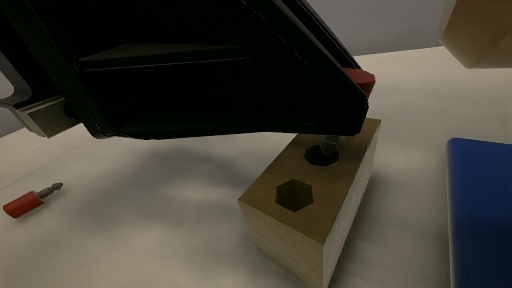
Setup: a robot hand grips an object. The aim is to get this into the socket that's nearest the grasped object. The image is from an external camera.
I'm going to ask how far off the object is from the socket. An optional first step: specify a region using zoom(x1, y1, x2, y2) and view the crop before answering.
zoom(220, 80, 390, 250)
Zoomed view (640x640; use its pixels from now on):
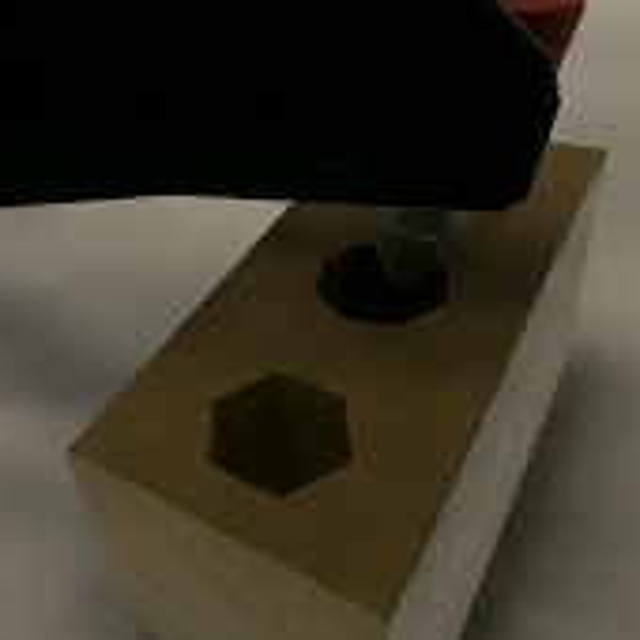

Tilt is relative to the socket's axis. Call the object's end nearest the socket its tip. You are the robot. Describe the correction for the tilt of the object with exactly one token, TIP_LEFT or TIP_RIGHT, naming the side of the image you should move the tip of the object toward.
TIP_RIGHT

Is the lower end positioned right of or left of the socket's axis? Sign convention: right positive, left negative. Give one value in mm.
2
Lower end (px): [398, 278]
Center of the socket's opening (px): [380, 281]
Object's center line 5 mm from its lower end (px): [410, 242]
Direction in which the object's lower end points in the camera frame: [-0.02, 0.77, 0.64]
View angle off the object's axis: 51 deg
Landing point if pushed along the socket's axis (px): [398, 284]
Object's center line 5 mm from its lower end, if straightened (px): [398, 240]
